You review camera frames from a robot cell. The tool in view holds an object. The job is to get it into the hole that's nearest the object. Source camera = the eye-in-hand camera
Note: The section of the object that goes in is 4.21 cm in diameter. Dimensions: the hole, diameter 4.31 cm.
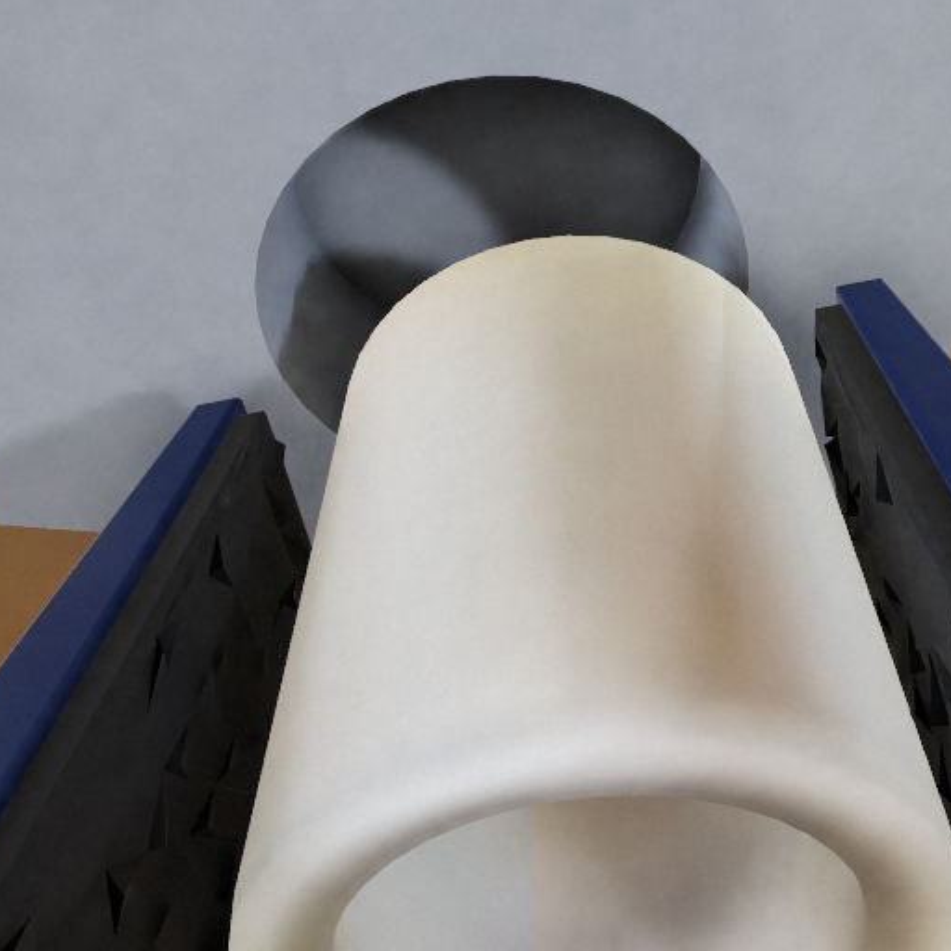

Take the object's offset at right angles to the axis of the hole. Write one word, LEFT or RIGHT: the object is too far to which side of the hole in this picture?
RIGHT
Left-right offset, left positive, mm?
-4.8 mm
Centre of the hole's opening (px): (508, 302)
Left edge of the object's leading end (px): (349, 439)
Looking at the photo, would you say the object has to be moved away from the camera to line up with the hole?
No
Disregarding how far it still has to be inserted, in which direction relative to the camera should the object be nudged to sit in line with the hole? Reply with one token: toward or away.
toward
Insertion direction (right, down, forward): [-0.11, -0.52, 0.85]
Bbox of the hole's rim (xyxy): [254, 76, 748, 483]
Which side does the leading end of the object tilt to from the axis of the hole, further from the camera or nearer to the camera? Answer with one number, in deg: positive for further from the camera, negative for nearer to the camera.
+1
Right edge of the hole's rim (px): (748, 278)
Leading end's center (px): (572, 422)
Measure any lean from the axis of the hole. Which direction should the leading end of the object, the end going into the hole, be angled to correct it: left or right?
left
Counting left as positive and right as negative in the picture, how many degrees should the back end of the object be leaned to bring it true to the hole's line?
-3°
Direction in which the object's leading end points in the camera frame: [-0.06, -0.51, 0.86]
